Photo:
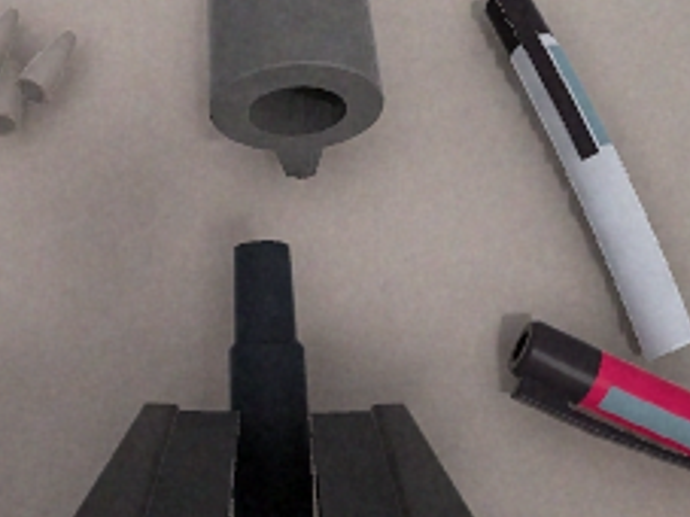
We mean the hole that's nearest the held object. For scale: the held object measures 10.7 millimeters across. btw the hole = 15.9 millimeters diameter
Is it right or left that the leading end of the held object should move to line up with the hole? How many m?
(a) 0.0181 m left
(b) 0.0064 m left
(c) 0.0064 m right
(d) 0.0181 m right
c
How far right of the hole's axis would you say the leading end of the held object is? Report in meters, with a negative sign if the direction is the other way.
-0.0064
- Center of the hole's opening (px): (297, 112)
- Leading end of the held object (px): (261, 248)
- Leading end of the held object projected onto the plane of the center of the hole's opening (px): (254, 95)
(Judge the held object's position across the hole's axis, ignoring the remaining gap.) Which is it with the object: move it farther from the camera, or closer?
Move it farther from the camera, 6.0 mm.
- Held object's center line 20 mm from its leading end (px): (268, 393)
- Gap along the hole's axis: 0.0245 m
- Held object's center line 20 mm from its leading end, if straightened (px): (267, 392)
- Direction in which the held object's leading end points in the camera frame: [-0.04, -0.95, 0.32]
